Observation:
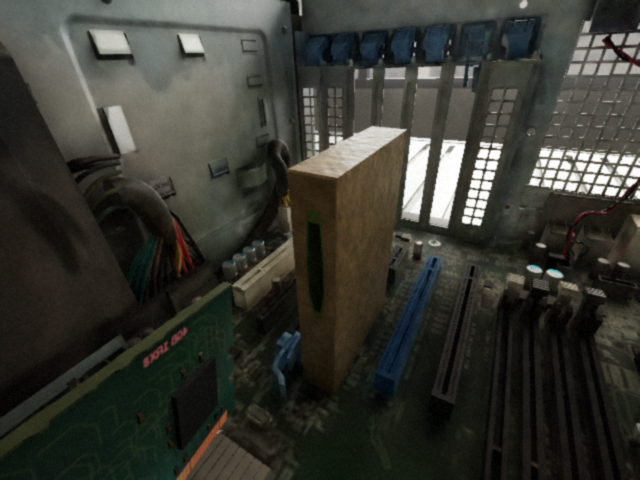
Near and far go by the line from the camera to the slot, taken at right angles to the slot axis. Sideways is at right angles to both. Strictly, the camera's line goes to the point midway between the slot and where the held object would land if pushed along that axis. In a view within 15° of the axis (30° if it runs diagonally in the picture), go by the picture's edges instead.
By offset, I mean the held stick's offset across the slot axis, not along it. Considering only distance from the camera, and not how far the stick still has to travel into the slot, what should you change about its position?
Move it farther from the camera
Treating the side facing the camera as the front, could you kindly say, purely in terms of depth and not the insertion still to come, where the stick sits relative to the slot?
In front of it
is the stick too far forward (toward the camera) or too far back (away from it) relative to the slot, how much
too far forward, 2 mm
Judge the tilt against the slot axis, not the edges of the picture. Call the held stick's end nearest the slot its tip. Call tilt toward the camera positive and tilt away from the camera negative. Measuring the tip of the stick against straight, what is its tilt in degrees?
-18°
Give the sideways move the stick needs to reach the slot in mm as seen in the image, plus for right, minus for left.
+2 mm
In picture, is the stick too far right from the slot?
No
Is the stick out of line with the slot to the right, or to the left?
left
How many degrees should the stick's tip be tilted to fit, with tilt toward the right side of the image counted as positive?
2°
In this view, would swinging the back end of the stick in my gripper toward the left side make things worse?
No
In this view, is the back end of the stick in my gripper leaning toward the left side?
No
